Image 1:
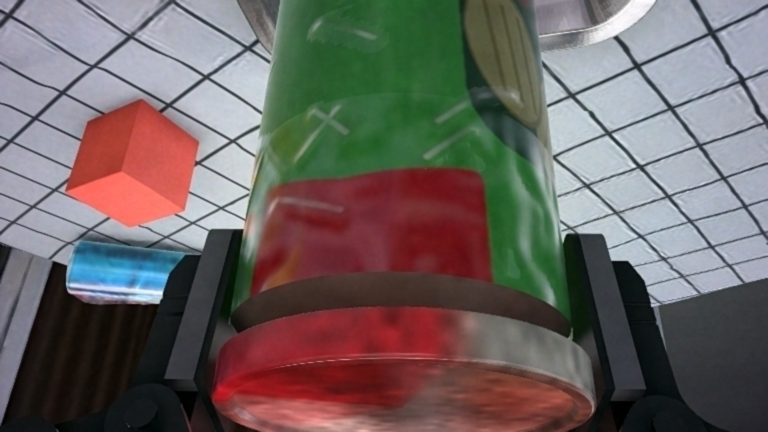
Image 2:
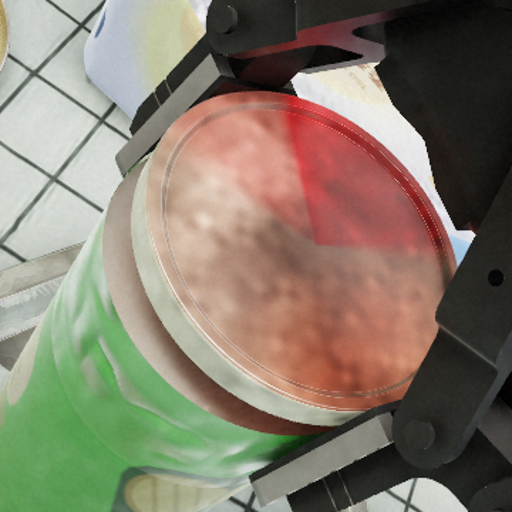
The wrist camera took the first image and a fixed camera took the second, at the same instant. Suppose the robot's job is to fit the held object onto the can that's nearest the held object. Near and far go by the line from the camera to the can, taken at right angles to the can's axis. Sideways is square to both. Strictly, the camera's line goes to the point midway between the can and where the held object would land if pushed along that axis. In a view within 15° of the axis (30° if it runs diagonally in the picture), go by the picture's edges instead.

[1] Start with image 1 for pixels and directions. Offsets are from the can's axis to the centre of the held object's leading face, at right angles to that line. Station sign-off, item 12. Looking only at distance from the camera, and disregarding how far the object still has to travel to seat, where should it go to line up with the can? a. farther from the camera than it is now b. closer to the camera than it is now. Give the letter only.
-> a

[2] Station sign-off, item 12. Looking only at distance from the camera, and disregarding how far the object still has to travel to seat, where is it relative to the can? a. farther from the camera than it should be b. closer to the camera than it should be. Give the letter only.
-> b

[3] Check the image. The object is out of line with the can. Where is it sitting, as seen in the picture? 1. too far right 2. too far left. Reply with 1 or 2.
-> 1

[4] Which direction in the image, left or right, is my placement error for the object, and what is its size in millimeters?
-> Right, 0.8 mm

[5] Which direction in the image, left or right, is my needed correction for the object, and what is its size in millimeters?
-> Left, 0.8 mm
